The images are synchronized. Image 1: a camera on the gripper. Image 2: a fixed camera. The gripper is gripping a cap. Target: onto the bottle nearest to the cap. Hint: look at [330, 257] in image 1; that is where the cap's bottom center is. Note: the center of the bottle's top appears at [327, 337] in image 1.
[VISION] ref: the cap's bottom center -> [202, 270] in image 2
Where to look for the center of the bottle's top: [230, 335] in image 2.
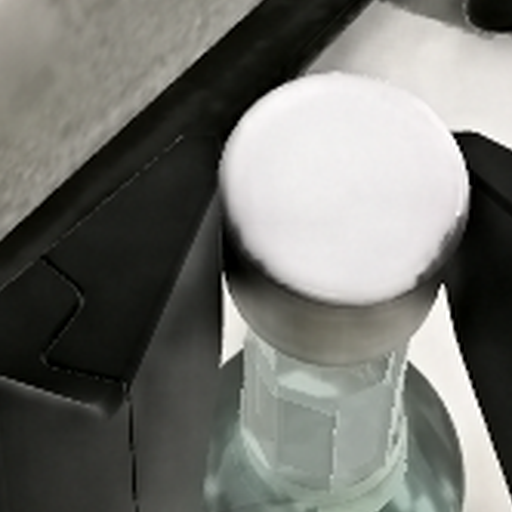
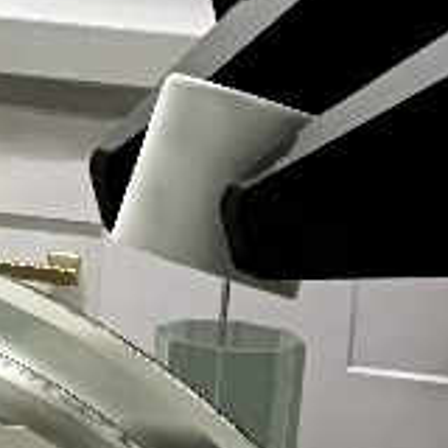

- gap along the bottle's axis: 8.0 mm
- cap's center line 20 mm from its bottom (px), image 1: [342, 183]
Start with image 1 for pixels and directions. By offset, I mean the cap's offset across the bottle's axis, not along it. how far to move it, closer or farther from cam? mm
closer, 4.6 mm
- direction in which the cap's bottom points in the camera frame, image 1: [0.05, 0.53, 0.85]
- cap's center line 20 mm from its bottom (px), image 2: [255, 109]
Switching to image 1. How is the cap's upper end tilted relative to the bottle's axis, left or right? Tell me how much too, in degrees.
right, 2°
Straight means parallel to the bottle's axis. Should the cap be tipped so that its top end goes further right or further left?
left
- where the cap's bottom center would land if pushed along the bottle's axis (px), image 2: [196, 336]
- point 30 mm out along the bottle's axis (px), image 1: [337, 152]
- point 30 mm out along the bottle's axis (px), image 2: [251, 87]
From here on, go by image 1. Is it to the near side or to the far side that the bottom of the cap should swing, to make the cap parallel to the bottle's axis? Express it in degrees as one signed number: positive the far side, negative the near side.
-17
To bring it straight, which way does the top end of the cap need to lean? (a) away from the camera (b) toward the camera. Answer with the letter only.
a
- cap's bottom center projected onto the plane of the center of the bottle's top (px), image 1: [328, 300]
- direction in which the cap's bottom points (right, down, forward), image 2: [-0.31, 0.95, 0.03]
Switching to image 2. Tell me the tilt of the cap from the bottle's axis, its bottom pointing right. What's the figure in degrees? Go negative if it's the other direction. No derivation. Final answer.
-13
